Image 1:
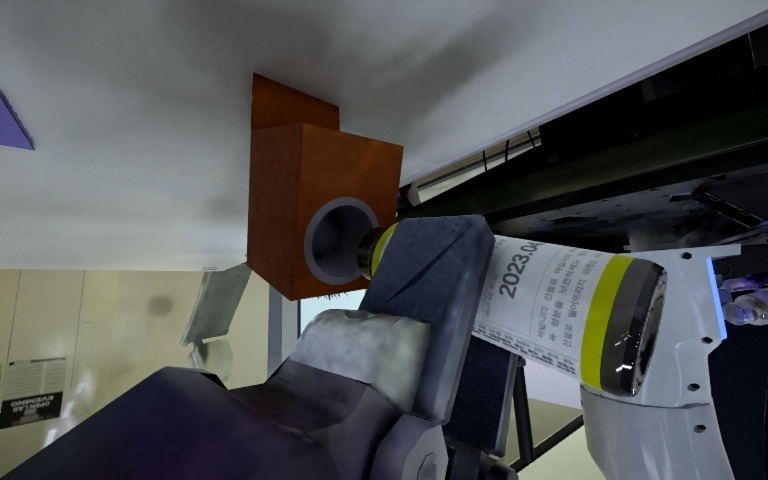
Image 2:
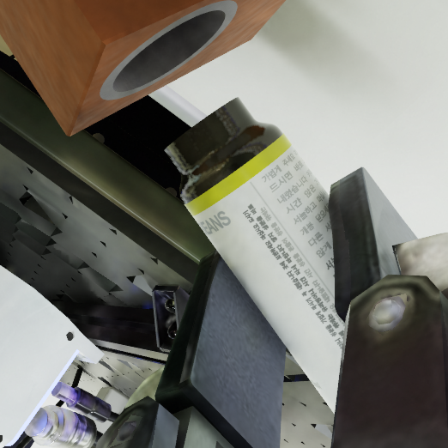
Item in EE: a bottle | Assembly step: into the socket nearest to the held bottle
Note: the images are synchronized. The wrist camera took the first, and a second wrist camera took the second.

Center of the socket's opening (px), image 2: (170,53)
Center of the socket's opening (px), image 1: (345,241)
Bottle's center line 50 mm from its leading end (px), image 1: (531,297)

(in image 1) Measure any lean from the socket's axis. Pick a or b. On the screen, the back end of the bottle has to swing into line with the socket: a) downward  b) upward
a

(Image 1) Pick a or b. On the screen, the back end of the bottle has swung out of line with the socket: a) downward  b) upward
b
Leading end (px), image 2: (201,123)
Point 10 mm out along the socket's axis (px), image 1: (361,248)
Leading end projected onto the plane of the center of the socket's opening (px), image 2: (160,63)
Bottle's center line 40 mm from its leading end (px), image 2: (320,288)
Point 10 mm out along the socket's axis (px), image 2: (198,94)
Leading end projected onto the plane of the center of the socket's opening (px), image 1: (353,244)

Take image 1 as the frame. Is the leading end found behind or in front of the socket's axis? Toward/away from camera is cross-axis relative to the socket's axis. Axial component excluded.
Behind

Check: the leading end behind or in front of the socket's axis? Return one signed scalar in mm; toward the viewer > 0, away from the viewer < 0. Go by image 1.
-4.0
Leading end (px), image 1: (379,253)

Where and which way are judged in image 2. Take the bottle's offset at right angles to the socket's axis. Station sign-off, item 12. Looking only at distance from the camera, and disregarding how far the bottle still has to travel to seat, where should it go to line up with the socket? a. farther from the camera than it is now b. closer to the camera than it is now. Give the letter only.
b

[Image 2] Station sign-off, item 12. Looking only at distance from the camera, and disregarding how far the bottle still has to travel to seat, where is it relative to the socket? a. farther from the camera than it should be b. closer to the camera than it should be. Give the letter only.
a
